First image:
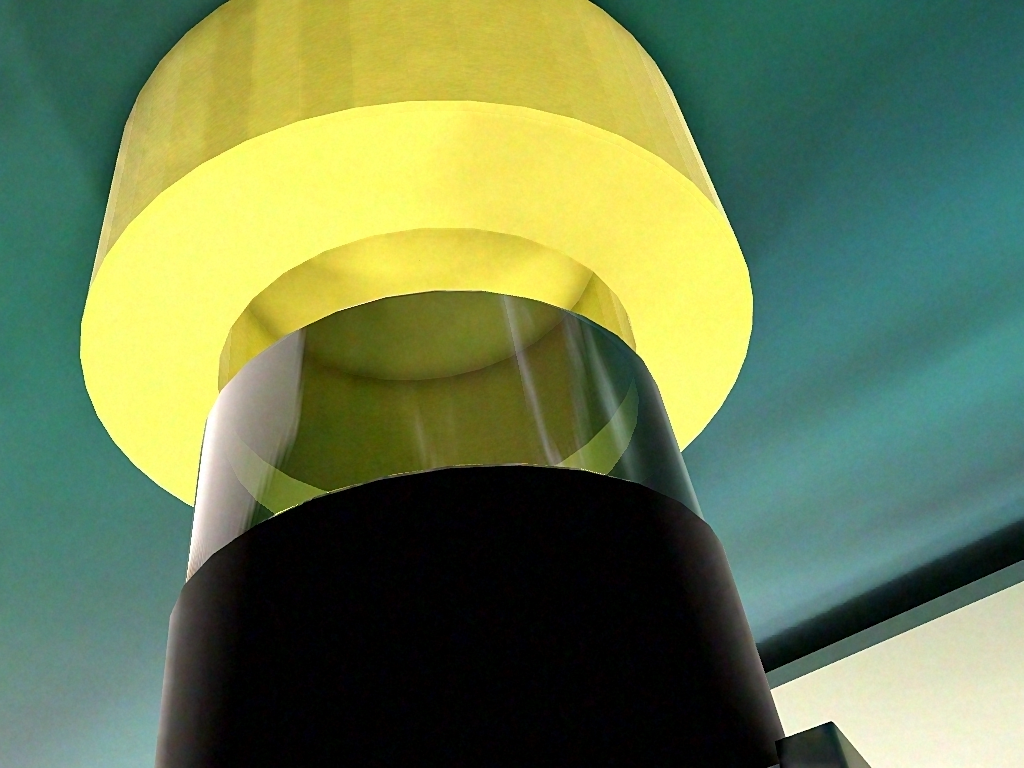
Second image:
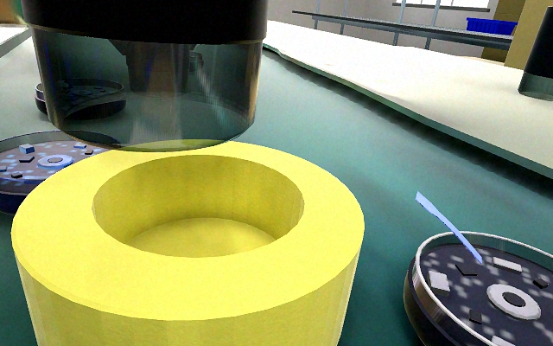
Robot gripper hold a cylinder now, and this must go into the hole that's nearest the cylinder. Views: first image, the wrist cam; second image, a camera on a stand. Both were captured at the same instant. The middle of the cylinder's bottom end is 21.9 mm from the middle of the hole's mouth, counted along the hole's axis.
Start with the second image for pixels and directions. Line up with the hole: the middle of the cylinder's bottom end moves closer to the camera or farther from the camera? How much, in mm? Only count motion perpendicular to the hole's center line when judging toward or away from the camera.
8.2 mm closer

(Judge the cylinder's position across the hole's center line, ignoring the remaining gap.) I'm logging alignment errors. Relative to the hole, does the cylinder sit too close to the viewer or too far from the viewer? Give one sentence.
It sits too far from the viewer.

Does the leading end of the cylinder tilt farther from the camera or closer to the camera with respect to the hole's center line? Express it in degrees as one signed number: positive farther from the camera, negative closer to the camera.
0

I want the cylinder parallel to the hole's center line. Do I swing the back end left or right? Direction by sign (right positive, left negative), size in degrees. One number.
0
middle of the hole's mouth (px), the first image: [433, 387]
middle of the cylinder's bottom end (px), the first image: [437, 439]
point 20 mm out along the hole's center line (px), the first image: [444, 491]
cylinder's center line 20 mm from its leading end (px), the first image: [452, 573]
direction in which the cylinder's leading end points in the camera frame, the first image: [-0.14, -0.75, 0.64]
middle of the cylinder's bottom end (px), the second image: [160, 120]
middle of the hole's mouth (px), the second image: [204, 193]
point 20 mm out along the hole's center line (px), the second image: [204, 135]
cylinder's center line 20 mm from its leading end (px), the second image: [157, 52]
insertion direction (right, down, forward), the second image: [-0.09, 0.90, 0.42]
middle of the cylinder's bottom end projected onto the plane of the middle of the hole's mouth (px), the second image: [163, 183]
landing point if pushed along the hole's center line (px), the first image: [424, 320]
